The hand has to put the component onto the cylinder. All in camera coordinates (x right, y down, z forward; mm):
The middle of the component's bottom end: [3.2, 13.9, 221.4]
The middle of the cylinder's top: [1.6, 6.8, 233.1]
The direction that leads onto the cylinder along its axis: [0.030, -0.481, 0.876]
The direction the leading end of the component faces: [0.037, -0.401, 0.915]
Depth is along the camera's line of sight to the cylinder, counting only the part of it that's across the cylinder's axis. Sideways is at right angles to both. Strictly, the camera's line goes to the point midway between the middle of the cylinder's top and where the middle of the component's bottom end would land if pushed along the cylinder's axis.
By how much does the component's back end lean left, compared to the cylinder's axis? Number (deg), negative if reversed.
0.6

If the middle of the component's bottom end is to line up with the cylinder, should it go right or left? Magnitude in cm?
left, 0.20 cm

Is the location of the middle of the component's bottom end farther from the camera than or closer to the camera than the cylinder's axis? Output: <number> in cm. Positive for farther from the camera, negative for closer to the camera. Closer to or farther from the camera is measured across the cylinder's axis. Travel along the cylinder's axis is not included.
0.06

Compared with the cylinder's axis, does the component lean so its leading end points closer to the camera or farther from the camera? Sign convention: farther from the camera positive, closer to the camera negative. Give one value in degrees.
5.1
